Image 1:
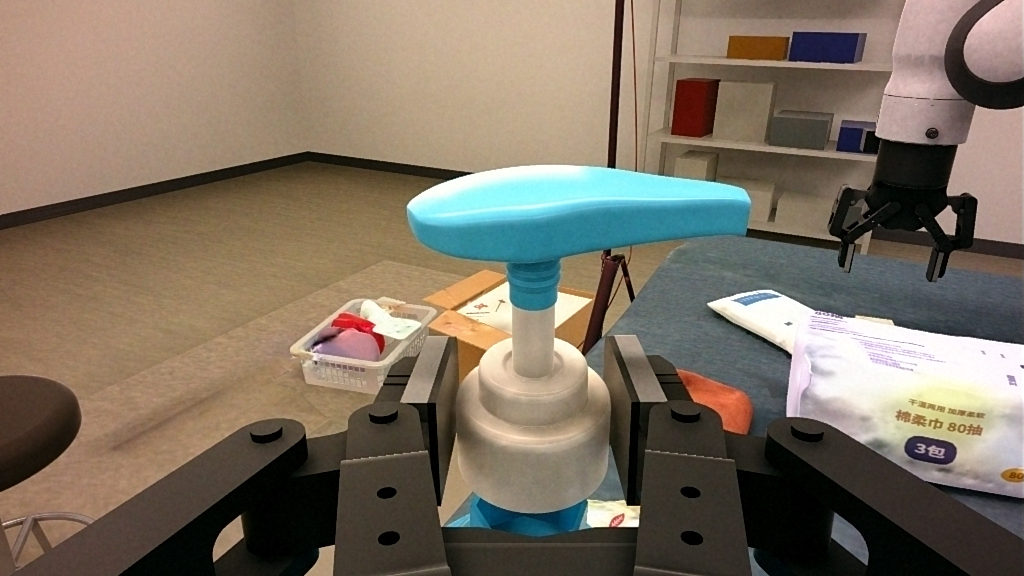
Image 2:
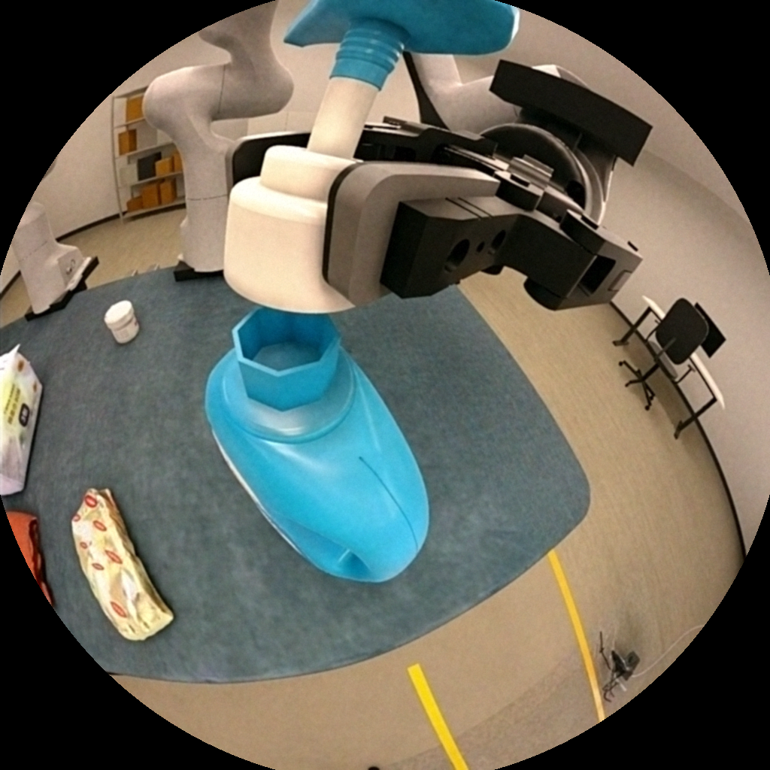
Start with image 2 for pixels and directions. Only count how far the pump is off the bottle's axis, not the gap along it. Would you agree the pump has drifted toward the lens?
No
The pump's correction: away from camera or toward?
Toward the camera.
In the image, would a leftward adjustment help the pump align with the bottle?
Yes
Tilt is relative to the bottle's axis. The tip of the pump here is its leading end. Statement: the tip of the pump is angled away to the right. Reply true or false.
false
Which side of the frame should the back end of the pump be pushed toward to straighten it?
Left
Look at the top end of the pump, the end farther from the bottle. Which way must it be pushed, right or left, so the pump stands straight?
Left
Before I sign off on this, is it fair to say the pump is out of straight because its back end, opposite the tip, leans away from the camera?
Yes
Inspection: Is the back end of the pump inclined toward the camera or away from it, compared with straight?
The back end is inclined 3° away from the camera.
